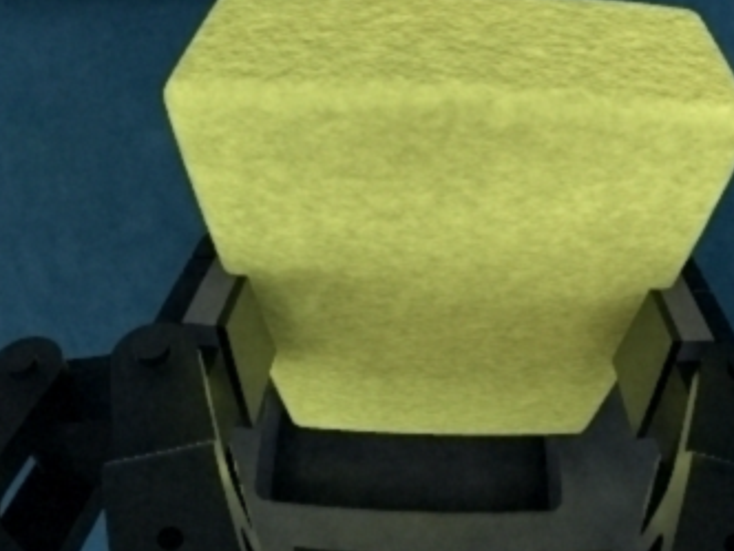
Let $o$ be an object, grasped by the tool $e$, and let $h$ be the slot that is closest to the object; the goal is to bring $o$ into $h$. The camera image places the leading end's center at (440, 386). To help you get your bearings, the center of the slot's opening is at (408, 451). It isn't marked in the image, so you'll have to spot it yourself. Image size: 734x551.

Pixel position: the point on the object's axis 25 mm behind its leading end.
(443, 337)
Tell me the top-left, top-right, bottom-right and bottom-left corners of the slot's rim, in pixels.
(268, 384), (554, 395), (563, 510), (253, 498)
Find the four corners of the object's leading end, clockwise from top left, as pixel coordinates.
(306, 334), (573, 342), (584, 434), (293, 427)
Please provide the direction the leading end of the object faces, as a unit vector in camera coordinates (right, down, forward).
[-0.09, 0.69, 0.71]
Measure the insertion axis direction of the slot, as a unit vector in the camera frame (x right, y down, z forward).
[-0.09, 0.66, 0.74]
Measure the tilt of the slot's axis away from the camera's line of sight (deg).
16
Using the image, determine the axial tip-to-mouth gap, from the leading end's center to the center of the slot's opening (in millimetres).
6.7
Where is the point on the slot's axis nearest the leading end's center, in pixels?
(408, 443)
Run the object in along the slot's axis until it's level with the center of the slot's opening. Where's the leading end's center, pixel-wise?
(439, 396)
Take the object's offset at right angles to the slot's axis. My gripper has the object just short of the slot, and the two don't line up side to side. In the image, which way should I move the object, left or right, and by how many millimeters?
Left, 7.4 mm
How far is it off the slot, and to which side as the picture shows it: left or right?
7.4 mm to the right
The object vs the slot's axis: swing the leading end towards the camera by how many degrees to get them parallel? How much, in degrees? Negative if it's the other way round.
-2
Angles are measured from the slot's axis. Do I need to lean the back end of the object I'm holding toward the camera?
Yes.
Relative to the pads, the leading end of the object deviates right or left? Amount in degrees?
0 degrees
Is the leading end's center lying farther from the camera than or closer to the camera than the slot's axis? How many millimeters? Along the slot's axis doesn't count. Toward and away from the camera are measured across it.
14.9 mm farther
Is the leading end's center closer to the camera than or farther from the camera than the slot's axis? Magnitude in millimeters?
14.9 mm farther
